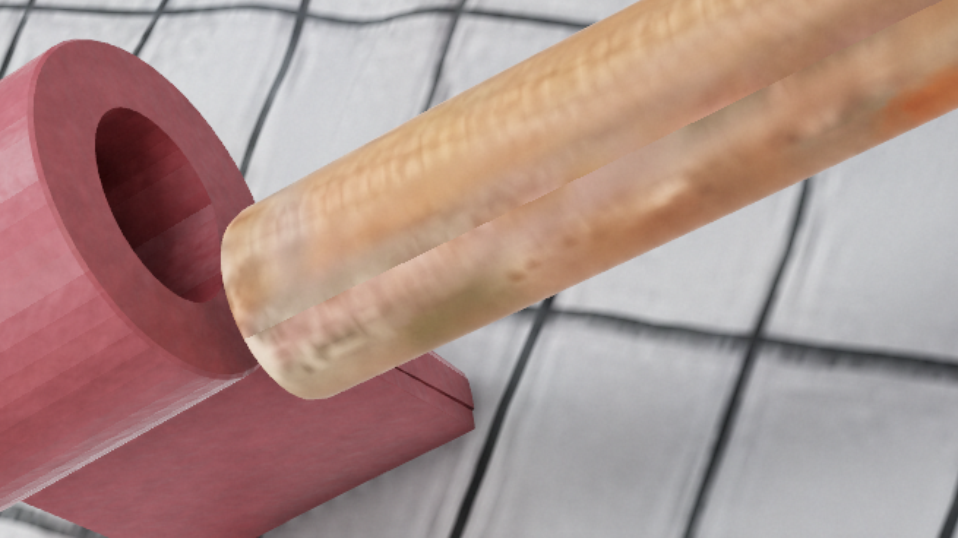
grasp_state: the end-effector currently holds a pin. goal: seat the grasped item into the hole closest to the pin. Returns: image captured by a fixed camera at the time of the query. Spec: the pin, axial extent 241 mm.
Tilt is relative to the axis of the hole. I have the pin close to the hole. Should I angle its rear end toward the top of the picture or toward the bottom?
Top

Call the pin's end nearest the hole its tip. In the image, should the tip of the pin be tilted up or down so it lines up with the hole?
down

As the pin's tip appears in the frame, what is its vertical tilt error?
Tip tilted up

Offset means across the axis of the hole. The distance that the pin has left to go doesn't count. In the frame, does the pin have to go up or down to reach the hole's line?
It has to go up in the frame.
